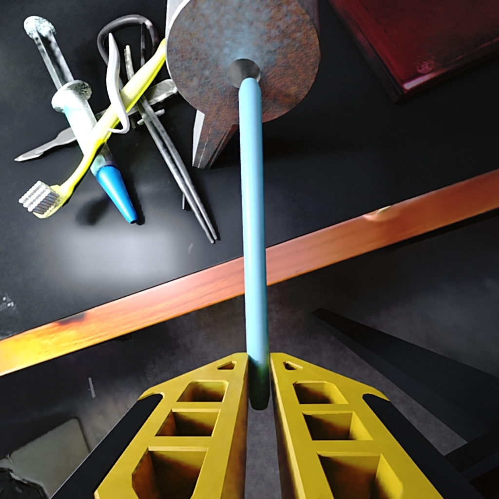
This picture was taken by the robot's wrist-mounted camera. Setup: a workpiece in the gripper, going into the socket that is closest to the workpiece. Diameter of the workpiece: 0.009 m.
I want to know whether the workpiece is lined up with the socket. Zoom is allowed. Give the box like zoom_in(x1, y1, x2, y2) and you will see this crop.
zoom_in(180, 20, 320, 160)
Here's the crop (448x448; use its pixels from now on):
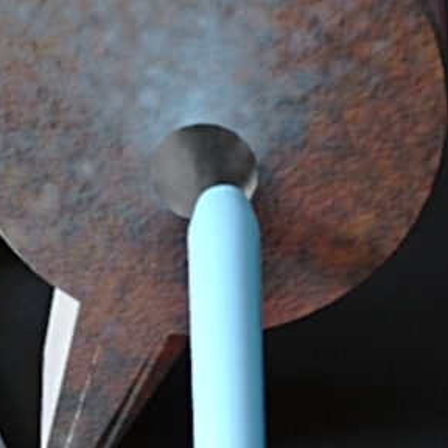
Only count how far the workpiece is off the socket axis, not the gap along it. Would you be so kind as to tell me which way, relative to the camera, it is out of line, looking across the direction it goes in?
Away from the camera
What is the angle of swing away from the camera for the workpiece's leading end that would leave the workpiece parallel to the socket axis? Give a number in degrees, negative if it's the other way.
3.8
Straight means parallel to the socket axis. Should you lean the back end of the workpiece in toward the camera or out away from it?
toward
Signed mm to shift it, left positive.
2.4 mm
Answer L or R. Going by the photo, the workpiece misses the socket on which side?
R
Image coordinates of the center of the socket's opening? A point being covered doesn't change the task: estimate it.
(204, 174)
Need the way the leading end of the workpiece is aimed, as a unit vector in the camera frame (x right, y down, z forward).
[-0.03, -0.99, 0.10]
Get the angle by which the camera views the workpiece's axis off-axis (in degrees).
49.3°
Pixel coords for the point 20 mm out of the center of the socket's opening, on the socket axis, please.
(205, 318)
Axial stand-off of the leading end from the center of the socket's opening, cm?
0.16 cm
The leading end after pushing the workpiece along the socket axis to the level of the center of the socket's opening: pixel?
(223, 196)
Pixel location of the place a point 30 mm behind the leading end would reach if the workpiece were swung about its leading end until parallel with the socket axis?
(226, 422)
